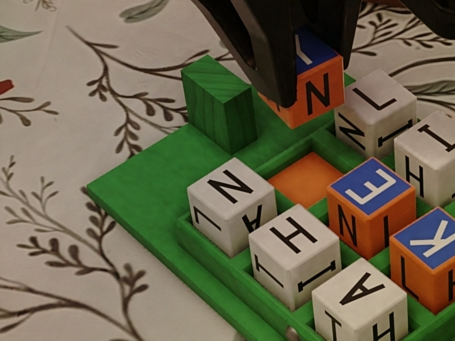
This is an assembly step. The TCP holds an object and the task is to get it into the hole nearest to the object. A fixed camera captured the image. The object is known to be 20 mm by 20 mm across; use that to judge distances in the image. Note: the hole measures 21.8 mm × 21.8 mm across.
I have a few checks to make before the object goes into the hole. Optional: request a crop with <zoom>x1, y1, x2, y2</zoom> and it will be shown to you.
<zoom>200, 30, 430, 260</zoom>
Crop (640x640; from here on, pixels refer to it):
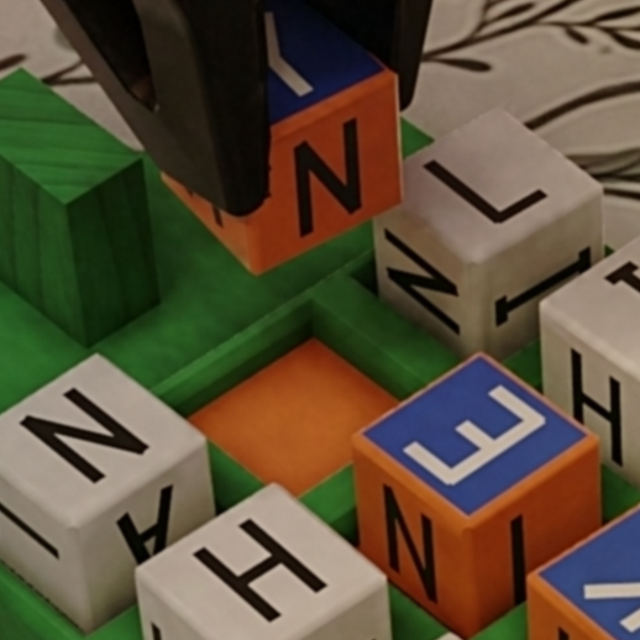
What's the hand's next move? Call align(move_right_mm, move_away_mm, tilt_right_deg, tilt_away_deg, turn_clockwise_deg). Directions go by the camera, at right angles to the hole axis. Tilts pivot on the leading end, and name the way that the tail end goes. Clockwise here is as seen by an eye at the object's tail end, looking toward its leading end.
align(-0.2, 0.1, -1, 2, -7)
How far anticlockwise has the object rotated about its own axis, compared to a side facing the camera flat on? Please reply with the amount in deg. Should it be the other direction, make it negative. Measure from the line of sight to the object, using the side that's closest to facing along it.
30.1
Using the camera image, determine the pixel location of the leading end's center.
[282, 193]
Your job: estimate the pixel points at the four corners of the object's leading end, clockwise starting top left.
[157, 180], [308, 107], [408, 206], [255, 282]
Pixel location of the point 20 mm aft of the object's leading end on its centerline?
[272, 58]
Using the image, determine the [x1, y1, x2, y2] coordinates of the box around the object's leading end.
[157, 107, 408, 282]
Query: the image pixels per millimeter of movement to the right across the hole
8.7
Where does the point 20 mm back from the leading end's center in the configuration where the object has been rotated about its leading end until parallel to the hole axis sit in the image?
[268, 54]
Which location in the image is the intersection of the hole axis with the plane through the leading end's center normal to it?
[280, 193]
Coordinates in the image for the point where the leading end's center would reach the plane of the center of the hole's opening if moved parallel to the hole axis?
[302, 397]
